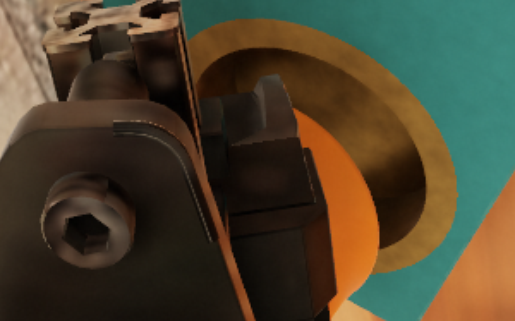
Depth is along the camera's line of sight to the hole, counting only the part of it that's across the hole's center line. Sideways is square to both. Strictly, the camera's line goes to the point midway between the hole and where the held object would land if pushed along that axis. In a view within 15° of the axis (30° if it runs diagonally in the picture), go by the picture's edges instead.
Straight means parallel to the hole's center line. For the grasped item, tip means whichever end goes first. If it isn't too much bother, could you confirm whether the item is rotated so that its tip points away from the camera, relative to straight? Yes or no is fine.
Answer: Yes

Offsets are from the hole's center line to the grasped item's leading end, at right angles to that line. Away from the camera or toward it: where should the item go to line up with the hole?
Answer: Toward it

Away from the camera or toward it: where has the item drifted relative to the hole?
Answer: Away from it

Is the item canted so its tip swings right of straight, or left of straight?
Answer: Right
